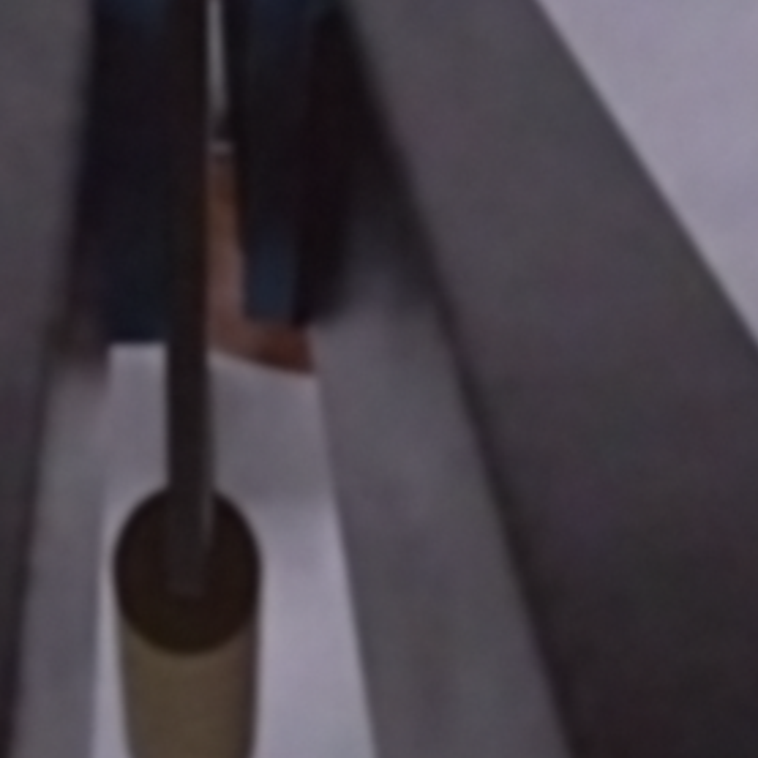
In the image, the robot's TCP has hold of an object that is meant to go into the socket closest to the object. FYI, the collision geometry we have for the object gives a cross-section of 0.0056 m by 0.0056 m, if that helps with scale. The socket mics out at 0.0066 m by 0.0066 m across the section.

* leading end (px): x=188, y=572
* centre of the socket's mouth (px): x=186, y=562
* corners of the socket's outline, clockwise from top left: x=166, y=535, x=209, y=540, x=207, y=591, x=162, y=586
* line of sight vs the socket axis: 26°
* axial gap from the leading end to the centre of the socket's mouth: 1.7 mm
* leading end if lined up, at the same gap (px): x=186, y=556
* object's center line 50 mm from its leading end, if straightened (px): x=183, y=343
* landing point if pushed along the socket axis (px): x=188, y=579

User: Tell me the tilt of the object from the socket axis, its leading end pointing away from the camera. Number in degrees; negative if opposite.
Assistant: 1

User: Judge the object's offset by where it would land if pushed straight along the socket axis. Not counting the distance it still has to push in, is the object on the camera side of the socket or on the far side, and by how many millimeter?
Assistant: On the camera side, 2.1 mm.
